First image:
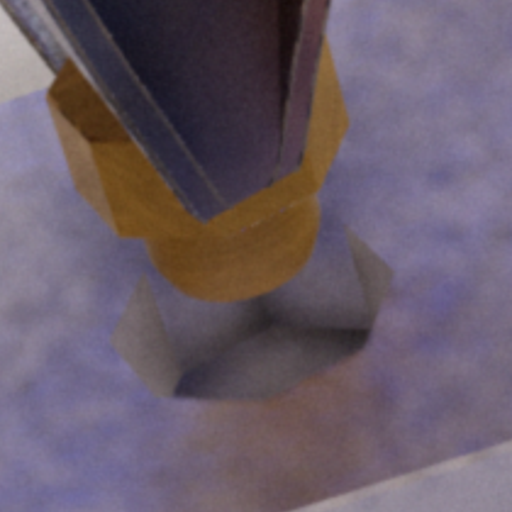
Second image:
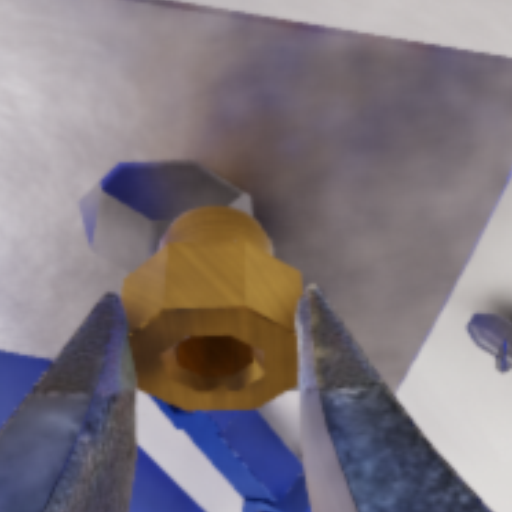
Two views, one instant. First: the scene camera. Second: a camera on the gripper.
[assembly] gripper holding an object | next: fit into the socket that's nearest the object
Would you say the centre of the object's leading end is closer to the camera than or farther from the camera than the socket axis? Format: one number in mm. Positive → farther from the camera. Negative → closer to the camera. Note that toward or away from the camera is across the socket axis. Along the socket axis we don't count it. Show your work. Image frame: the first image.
The first image: leading end at (241, 255), socket at (250, 306)
The second image: leading end at (216, 238), socket at (167, 225)
Let g be the gap along the axis, d the offset away from the first image's camera, and s the offset to the right in the first image
s ≈ 0.6 mm
In the first image it looks 4.7 mm out along the axis: 0.79 g + 0.61 d = 4.7
In the second image it looks 7.0 mm across the axis (right is positive): 1.0 d - 0.09 s = 7.0
Solving: g = 0.5 mm, d = 7.1 mm
Final answer: 7.1
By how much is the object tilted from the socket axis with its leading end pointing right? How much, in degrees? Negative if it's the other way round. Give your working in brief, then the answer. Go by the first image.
Leading end at (241, 255)
10 mm back along its center line: (215, 168)
If it were straight, that would be at (213, 169)
The difference has a component of 2.1 px right
At about 11.32 px/mm, that's 2.1 / 11.32 = 0.2 mm
Its rear end leans asin(0.2 / 10) = 1° that way, so its leading end points left
Final answer: -1
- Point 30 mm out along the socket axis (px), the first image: (161, 36)
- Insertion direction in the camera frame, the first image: [0.32, 0.77, 0.55]
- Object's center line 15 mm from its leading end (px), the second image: (214, 321)
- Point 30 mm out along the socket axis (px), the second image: (151, 402)
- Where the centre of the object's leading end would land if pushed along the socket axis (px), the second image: (216, 236)
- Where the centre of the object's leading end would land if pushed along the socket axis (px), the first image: (242, 258)
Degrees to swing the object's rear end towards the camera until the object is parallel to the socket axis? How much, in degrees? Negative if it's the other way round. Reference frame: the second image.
1
